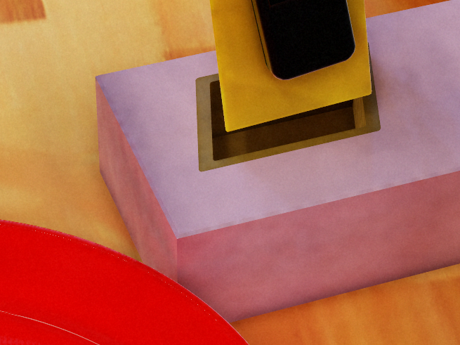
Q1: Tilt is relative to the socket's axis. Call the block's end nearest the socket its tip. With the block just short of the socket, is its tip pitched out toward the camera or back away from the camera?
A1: Out toward the camera
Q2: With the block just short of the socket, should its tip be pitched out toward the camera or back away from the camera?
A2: Back away from the camera
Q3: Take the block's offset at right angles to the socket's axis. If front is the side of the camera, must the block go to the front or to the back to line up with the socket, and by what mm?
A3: To the front, 2 mm.
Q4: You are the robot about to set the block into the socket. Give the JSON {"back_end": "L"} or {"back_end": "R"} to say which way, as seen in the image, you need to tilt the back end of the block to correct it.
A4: {"back_end": "R"}
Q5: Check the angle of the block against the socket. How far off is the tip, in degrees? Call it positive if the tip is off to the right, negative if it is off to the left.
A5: +7°
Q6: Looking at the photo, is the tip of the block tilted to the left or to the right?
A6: To the right.
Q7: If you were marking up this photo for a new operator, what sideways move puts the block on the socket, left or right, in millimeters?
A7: Left, 2 mm
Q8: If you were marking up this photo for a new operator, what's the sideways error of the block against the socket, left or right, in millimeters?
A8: Right, 2 mm
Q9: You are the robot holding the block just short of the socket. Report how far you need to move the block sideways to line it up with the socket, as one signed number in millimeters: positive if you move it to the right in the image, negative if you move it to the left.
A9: -2 mm
